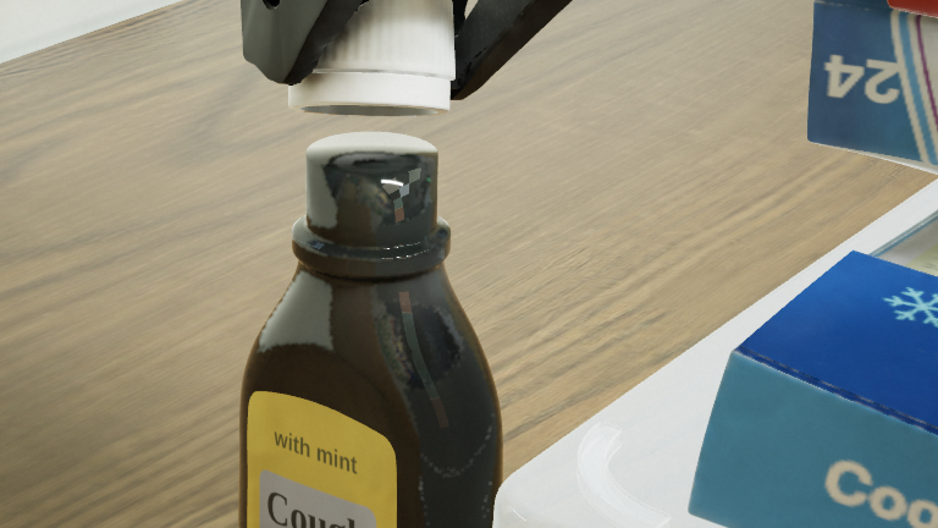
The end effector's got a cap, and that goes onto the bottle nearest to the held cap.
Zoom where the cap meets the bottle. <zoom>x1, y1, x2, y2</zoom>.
<zoom>230, 0, 470, 240</zoom>
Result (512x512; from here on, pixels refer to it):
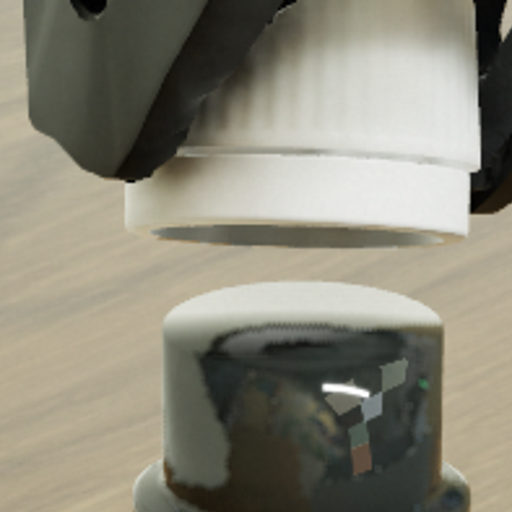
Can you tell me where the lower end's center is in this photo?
[296, 236]
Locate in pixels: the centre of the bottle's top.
[303, 326]
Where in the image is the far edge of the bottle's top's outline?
[303, 280]
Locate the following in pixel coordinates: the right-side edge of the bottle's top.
[445, 327]
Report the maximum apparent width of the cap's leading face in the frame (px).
342 px
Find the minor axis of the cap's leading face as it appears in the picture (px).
25 px
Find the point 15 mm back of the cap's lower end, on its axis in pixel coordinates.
[301, 58]
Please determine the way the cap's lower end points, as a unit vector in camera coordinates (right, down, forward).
[-0.03, 1.00, -0.02]
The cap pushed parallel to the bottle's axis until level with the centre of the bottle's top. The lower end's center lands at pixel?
[295, 329]
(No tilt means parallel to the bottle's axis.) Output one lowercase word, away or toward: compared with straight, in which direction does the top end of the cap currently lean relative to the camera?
away
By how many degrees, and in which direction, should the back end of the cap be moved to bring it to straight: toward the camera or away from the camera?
22.6°, toward the camera
